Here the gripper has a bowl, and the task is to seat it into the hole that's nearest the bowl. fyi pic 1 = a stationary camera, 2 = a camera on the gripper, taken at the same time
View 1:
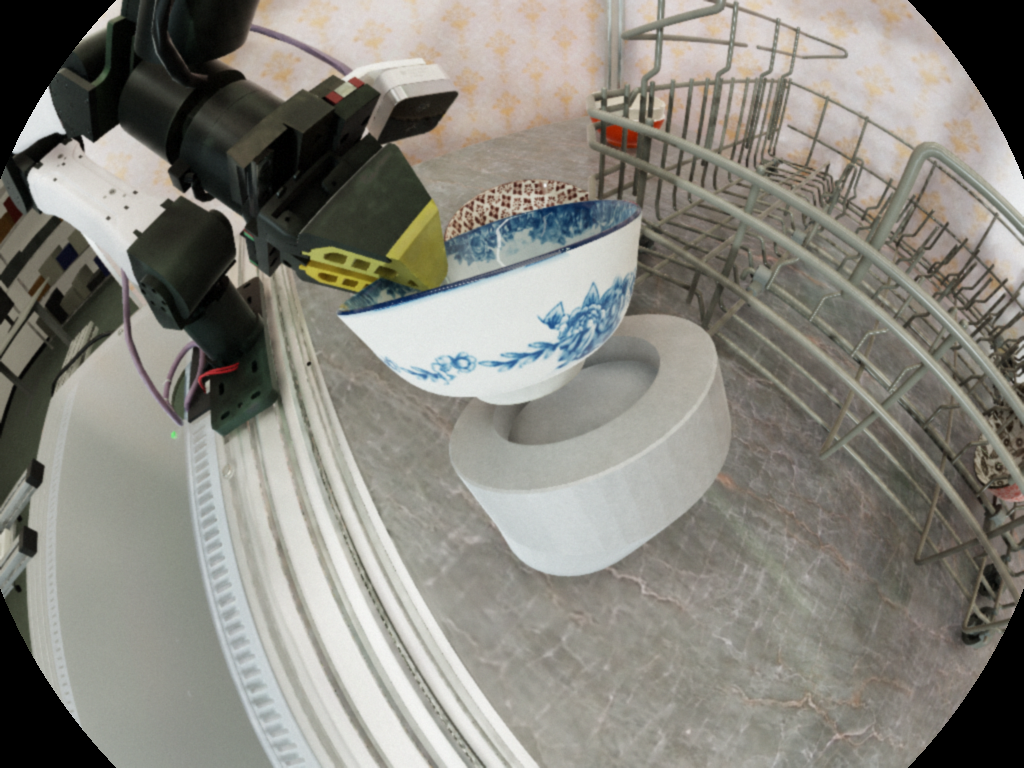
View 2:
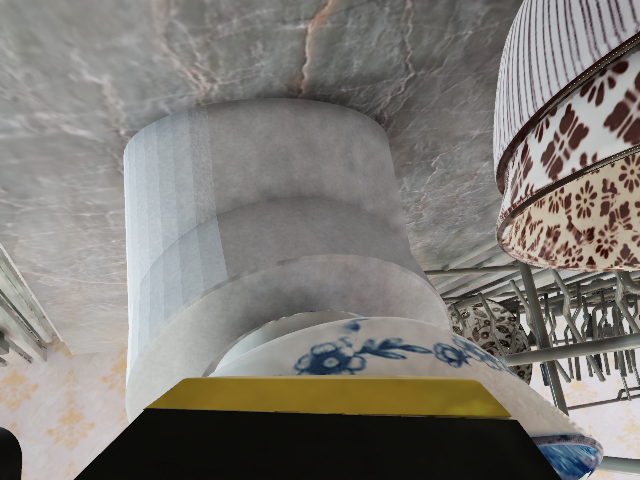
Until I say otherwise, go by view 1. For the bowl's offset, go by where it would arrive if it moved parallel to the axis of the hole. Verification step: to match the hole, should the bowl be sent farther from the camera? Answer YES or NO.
NO
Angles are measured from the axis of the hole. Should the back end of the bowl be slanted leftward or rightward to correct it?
It should be slanted leftward.
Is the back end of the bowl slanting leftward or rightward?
It slants rightward.
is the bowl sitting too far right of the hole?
no
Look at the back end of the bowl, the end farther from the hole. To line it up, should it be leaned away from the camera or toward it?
Away
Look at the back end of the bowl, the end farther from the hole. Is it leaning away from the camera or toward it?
Toward it
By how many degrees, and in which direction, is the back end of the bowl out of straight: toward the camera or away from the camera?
5°, toward the camera
